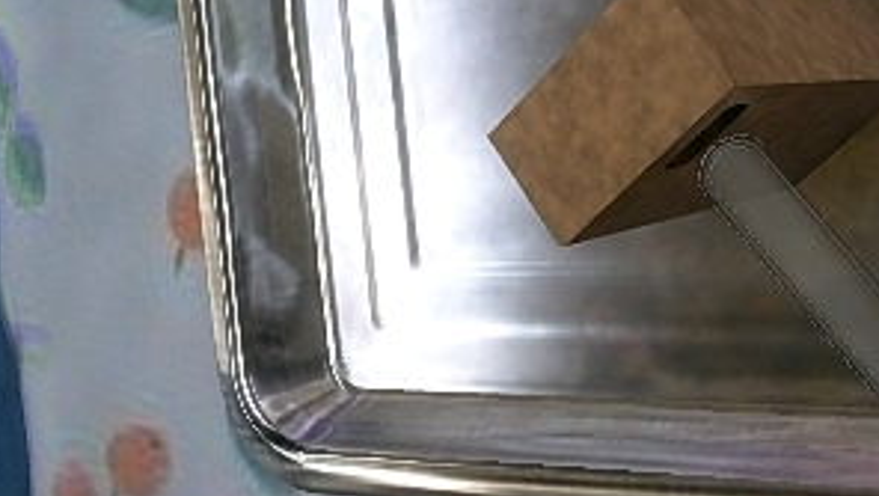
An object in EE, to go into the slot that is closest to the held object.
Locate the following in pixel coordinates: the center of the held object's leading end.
(714, 146)
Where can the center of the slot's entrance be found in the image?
(706, 136)
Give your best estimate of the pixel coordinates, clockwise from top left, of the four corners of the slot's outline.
(660, 170), (730, 104), (753, 103), (685, 166)
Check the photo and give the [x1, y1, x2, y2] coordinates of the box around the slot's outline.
[660, 103, 753, 170]
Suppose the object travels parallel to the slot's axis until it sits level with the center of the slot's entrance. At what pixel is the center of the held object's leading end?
(707, 136)
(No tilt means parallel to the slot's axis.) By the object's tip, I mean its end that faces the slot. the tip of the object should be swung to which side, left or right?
right
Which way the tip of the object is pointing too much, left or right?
It points too much to the left.
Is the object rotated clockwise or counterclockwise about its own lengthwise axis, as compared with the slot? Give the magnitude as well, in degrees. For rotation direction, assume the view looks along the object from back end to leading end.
clockwise, 25°
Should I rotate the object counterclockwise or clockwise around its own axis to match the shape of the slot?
counterclockwise
